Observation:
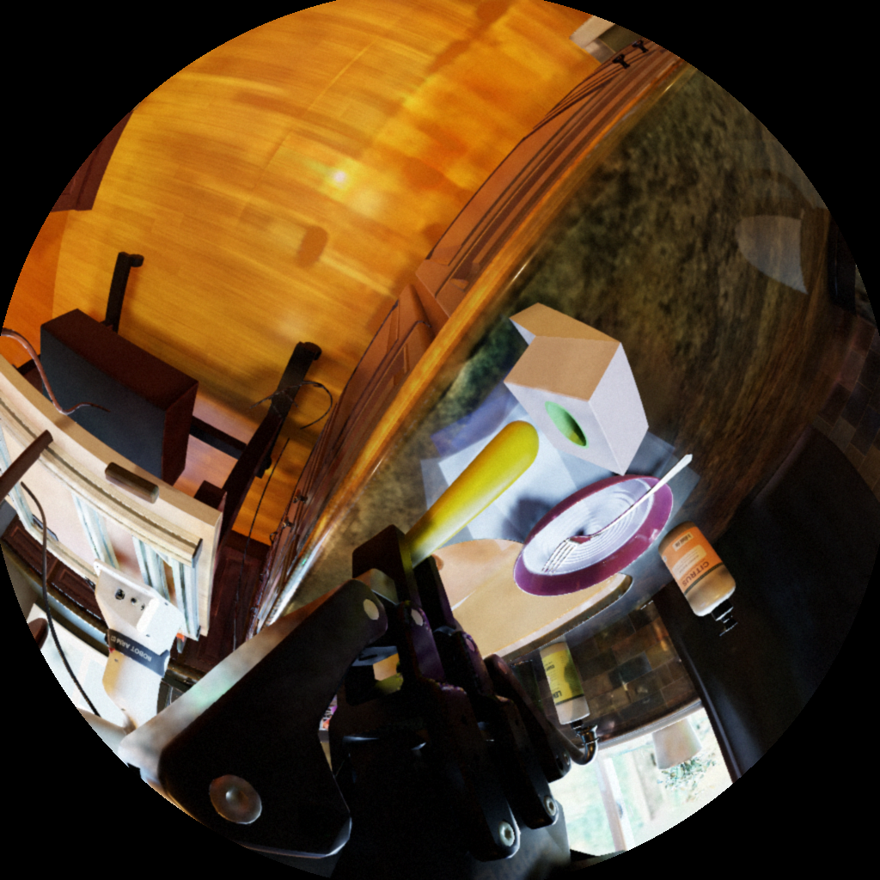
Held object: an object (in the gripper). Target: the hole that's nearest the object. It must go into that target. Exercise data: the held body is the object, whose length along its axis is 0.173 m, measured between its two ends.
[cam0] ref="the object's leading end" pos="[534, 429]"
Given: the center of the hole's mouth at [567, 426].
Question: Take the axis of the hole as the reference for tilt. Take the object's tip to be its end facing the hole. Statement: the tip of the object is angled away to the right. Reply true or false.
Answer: true
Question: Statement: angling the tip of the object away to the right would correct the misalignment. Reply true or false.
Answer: false
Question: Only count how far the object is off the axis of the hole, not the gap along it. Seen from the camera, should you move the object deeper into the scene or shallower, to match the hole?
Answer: Deeper
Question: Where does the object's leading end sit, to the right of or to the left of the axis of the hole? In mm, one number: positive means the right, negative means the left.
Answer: -11
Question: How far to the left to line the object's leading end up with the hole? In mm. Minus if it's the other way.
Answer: -11
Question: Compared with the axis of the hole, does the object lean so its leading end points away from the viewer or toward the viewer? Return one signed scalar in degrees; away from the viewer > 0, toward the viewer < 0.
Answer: 5
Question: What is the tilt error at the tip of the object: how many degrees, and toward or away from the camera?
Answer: 5° away from the camera
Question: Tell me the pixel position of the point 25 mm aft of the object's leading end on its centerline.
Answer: [492, 473]
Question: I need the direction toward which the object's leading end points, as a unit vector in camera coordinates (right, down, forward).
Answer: [0.72, -0.68, 0.13]
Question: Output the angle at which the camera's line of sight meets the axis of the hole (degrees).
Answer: 69°
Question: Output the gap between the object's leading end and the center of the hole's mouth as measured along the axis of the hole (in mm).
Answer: 10 mm
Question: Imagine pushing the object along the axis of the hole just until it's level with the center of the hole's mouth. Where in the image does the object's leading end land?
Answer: [547, 410]
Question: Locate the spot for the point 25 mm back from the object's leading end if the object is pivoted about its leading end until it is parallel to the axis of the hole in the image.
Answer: [499, 480]
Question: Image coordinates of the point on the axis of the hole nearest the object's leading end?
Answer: [555, 446]
